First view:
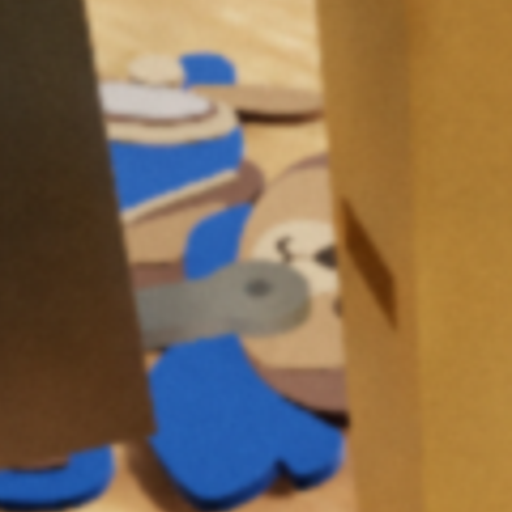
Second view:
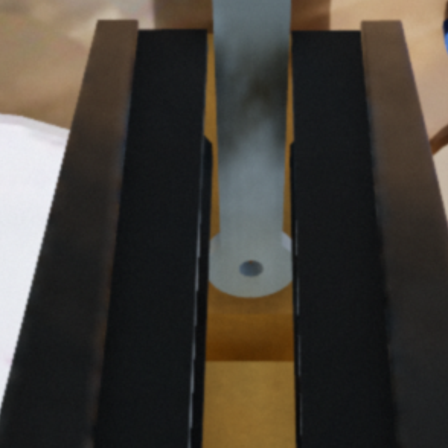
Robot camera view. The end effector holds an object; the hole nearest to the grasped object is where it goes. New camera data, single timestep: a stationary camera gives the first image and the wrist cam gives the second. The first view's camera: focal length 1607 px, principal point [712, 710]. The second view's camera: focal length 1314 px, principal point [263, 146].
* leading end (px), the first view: [308, 288]
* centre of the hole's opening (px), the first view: [369, 263]
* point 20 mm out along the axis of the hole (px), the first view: [196, 298]
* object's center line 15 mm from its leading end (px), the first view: [177, 313]
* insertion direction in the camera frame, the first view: [0.88, -0.30, 0.37]
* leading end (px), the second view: [250, 290]
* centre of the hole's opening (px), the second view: [248, 337]
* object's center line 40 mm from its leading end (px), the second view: [251, 57]
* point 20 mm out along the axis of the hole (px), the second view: [248, 234]
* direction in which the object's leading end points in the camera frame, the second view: [-0.01, 0.71, 0.70]
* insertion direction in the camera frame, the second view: [-0.01, 0.73, 0.68]
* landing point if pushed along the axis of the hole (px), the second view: [250, 325]
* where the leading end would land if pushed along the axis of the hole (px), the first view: [369, 276]

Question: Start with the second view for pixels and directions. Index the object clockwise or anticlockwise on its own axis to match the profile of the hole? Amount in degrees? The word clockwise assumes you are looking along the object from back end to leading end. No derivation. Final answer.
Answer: clockwise, 2°

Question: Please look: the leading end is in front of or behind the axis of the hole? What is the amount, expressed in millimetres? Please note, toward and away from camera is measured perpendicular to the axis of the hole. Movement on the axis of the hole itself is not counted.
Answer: behind, 2.0 mm

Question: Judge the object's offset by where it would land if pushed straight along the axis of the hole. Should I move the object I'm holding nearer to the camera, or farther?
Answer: I should move it nearer.

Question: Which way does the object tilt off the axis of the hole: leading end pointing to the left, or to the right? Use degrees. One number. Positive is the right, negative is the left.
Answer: 0

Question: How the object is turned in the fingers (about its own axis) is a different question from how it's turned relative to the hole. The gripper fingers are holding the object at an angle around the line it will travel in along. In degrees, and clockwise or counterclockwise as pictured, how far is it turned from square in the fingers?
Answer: 2 degrees, counterclockwise

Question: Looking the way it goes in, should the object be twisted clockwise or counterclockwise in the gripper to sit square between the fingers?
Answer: It should be twisted clockwise in the gripper.

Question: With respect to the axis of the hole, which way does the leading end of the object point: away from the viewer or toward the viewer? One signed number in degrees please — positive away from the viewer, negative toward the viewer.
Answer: 1

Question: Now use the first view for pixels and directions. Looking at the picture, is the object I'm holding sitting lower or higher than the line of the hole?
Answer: lower

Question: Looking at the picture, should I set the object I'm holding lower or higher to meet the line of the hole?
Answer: higher
